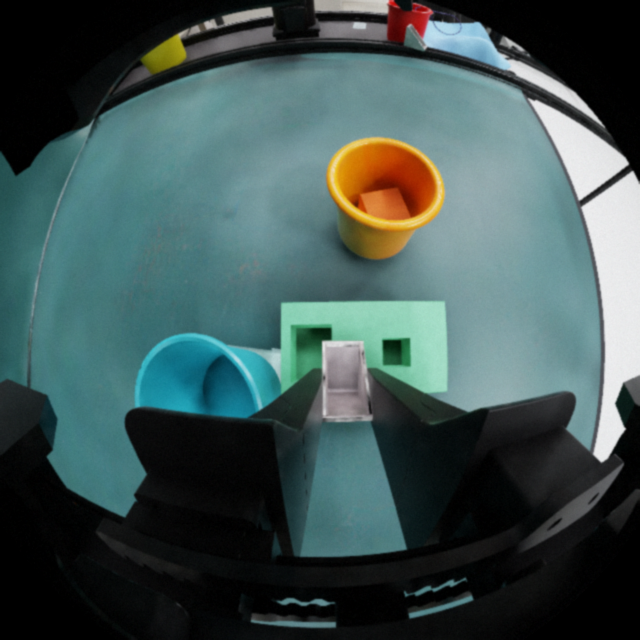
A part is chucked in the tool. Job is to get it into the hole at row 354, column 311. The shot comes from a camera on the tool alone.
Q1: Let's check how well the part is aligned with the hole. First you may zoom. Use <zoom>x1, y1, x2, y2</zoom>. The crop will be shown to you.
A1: <zoom>260, 270, 450, 460</zoom>
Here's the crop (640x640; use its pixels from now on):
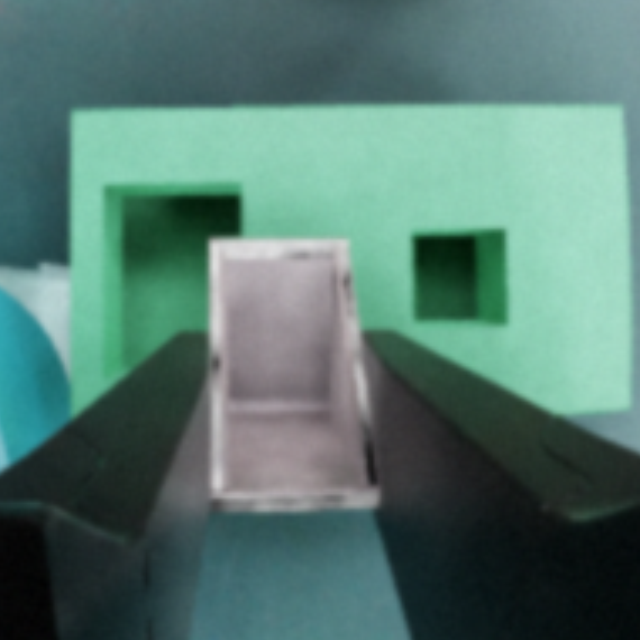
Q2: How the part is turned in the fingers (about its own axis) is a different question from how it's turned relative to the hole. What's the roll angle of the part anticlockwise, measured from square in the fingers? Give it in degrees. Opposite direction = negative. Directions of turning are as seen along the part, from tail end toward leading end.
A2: 0
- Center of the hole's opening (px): x=171, y=283
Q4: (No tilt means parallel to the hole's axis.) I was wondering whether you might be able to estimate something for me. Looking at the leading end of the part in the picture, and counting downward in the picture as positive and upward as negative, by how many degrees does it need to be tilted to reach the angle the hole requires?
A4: +9°
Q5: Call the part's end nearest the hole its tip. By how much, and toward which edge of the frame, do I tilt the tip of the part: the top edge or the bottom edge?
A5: 9° toward the bottom edge
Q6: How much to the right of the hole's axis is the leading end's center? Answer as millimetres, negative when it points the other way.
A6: 15
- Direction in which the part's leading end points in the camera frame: [0.01, -0.04, 1.00]
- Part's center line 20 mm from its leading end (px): x=289, y=372
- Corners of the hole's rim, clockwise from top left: x=103, y=184, x=241, y=182, x=242, y=382, x=103, y=381
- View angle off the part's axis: 14°
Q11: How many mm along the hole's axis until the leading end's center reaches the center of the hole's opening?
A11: Unclear from nearly end-on: probably 0 to 7 mm. A side view would settle it.
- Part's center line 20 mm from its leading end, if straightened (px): x=280, y=344
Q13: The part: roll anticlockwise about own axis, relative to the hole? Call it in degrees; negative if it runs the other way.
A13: 0
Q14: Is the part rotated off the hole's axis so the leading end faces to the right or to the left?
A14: Left
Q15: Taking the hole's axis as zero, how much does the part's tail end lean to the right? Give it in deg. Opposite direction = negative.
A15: 3
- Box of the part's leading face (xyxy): [208, 235, 344, 426]
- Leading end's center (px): x=276, y=333
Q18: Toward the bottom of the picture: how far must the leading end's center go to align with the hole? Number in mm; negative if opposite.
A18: -7
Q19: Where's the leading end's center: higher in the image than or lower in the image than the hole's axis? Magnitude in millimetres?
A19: 7 mm lower
